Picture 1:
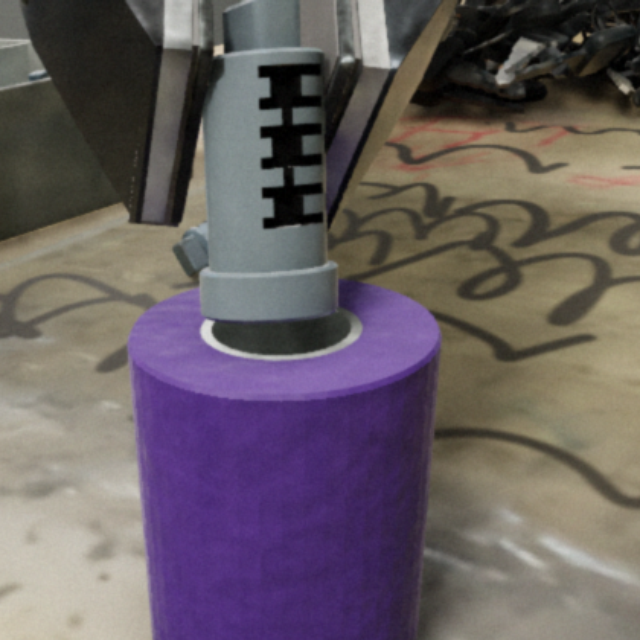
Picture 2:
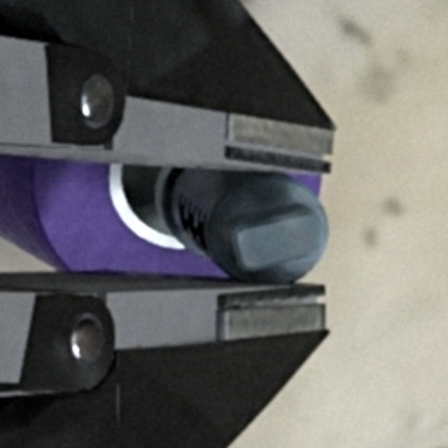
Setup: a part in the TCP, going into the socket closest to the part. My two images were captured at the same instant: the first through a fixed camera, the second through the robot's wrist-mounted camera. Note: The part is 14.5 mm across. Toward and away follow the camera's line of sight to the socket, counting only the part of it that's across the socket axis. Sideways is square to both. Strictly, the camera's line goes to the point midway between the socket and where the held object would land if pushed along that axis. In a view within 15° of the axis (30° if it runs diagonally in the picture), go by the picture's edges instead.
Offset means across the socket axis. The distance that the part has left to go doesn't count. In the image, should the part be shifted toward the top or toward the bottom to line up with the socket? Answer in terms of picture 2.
Toward the top
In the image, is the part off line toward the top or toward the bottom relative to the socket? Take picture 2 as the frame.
Toward the bottom
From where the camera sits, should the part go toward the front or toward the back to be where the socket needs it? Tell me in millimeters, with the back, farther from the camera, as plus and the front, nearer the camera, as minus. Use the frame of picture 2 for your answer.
-3.3 mm
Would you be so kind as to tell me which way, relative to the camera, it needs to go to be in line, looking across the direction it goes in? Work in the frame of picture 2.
Toward the camera
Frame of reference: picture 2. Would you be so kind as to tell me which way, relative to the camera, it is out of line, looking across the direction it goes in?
Away from the camera
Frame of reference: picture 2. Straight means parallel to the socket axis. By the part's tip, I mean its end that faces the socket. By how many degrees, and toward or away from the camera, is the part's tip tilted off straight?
12 degrees, away from the camera.
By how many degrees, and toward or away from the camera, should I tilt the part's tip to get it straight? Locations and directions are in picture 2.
12 degrees, toward the camera.
